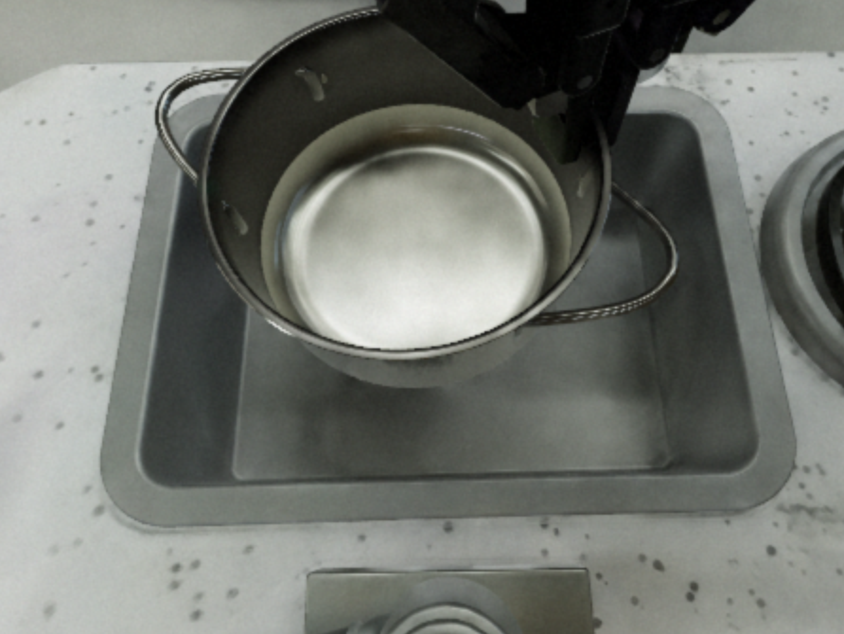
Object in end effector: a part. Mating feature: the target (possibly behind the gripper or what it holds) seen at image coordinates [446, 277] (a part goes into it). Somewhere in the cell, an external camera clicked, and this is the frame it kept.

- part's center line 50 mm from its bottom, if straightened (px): [411, 180]
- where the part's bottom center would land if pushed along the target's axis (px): [420, 254]
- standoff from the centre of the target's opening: 3.0 mm
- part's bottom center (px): [420, 250]
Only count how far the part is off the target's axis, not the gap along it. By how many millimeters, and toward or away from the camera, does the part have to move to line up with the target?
11.6 mm toward the camera.
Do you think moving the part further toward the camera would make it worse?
No
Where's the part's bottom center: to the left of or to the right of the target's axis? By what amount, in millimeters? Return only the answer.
left, 9.6 mm
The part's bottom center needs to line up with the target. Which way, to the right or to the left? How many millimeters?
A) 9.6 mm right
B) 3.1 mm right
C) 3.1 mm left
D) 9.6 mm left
A
